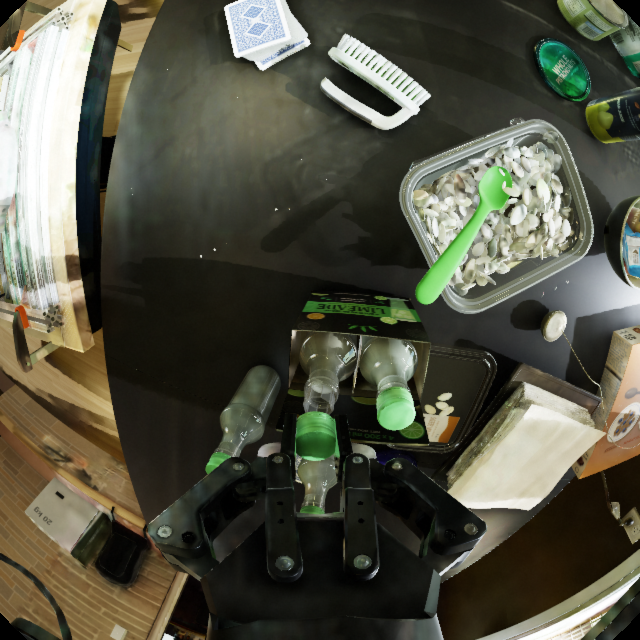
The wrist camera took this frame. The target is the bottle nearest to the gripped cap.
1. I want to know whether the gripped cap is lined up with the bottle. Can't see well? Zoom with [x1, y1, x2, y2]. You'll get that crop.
[250, 380, 350, 480]
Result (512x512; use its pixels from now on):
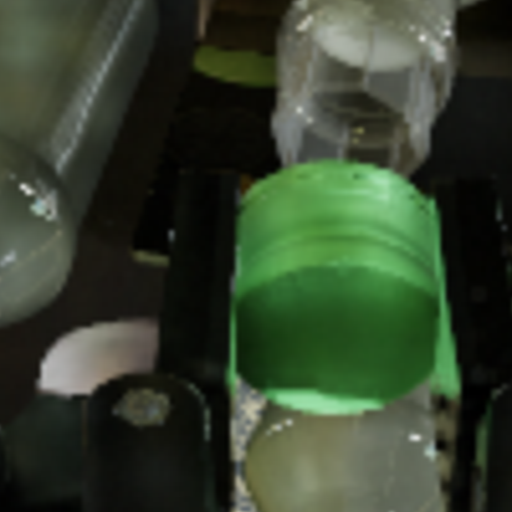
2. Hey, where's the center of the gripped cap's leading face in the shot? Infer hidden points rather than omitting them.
[331, 238]
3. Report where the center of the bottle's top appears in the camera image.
[348, 141]
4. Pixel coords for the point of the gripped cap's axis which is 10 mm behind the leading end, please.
[334, 297]
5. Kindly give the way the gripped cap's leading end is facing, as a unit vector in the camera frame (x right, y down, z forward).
[-0.04, -0.39, 0.92]
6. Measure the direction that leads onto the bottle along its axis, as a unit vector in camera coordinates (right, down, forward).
[0.12, -0.38, 0.92]
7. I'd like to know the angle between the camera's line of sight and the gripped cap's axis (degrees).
43
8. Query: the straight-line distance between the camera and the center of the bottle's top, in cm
19.9 cm
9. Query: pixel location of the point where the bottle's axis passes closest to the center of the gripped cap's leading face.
[328, 239]
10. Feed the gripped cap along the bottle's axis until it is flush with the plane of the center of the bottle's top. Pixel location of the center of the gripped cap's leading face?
[351, 140]
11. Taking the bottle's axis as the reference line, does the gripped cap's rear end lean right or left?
right
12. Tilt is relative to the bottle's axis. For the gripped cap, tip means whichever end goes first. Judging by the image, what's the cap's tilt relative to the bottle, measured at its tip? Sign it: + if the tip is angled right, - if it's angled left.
-9°
